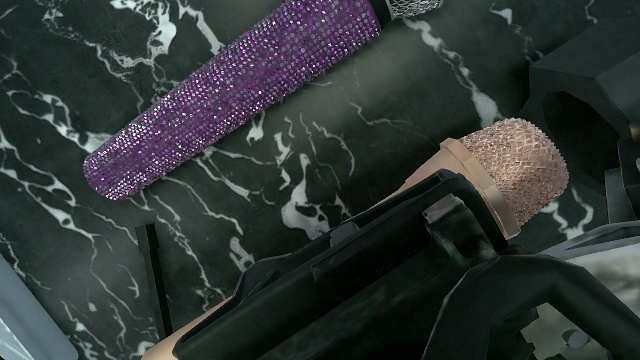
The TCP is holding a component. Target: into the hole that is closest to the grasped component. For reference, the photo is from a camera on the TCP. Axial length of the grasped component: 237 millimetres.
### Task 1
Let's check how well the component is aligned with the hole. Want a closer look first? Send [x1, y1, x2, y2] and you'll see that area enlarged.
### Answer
[390, 0, 640, 250]
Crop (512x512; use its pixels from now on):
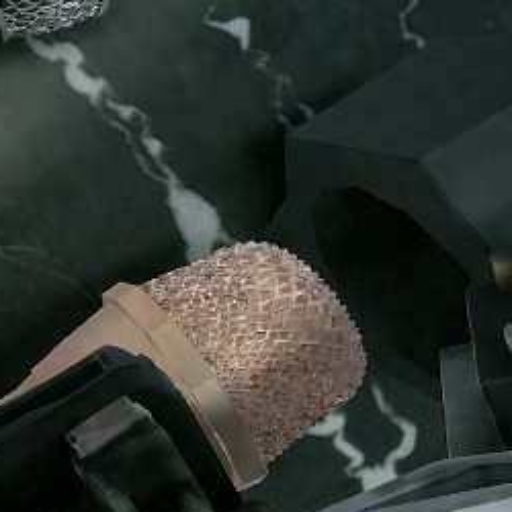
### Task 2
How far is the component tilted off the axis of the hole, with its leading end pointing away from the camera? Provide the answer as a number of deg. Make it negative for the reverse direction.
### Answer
0
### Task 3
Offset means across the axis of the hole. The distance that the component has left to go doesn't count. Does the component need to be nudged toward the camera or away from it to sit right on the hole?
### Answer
Away from it
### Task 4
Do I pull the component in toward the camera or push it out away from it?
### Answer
Push it out away from the camera, 9.4 mm.
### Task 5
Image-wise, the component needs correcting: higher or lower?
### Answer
Lower
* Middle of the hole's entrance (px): [396, 287]
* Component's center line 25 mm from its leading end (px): [208, 366]
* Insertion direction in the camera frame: [0.82, -0.54, -0.20]
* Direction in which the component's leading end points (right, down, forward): [0.82, -0.54, -0.19]
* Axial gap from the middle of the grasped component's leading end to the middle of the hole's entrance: 17.4 mm
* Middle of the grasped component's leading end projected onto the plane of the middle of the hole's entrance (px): [396, 256]
